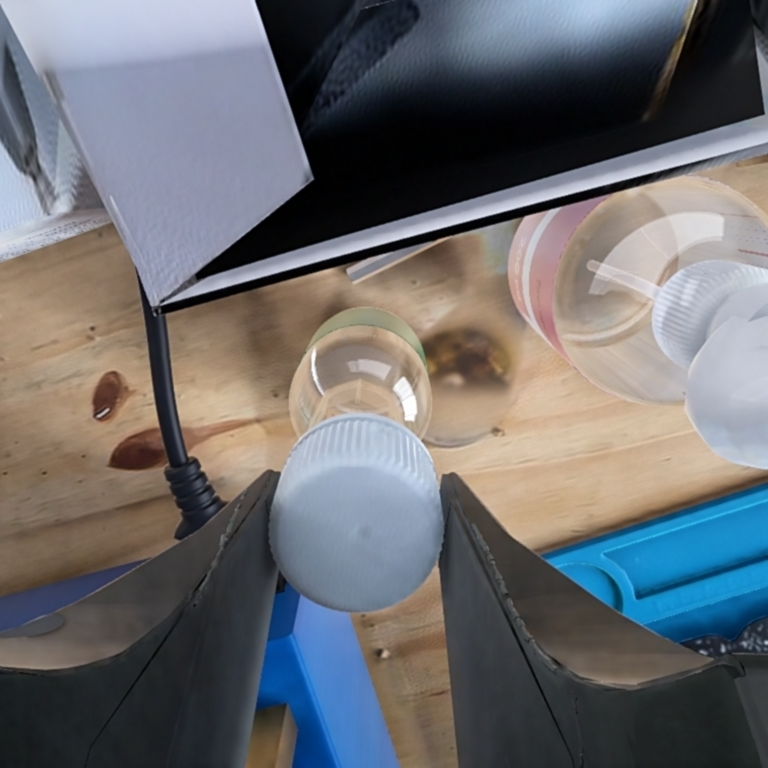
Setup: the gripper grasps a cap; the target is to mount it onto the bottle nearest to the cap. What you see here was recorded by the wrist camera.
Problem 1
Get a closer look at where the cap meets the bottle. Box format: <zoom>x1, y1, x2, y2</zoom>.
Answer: <zoom>230, 320, 520, 610</zoom>
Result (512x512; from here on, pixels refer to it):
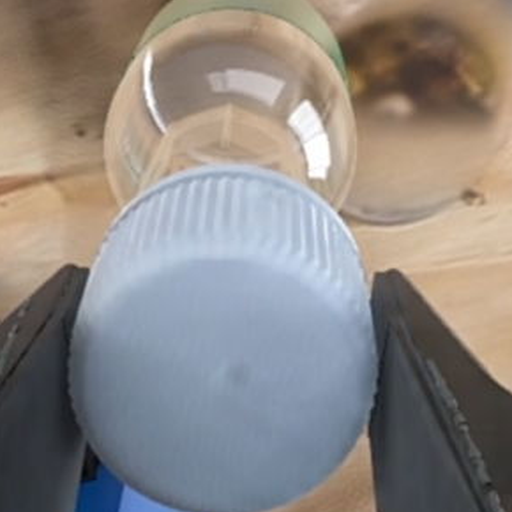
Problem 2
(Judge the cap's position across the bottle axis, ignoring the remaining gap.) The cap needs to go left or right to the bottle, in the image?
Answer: Left
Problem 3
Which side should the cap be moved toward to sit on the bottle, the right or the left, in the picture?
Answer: left
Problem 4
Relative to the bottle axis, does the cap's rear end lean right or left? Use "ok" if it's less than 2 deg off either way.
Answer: ok
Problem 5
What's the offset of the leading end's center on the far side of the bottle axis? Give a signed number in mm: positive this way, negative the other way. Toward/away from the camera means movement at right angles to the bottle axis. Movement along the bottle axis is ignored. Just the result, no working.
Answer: -6
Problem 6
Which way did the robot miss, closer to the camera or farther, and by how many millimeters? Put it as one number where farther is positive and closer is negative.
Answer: -6 mm
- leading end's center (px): (228, 293)
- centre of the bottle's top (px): (219, 226)
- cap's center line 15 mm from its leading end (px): (224, 349)
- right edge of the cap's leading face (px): (364, 305)
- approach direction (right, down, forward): [0.00, -0.26, 0.97]
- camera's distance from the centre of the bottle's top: 19.2 cm
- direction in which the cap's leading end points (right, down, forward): [0.00, -0.26, 0.96]
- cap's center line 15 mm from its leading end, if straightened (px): (224, 349)
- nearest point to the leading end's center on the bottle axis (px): (207, 339)
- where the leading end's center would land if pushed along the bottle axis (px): (236, 188)
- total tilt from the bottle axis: 0 deg
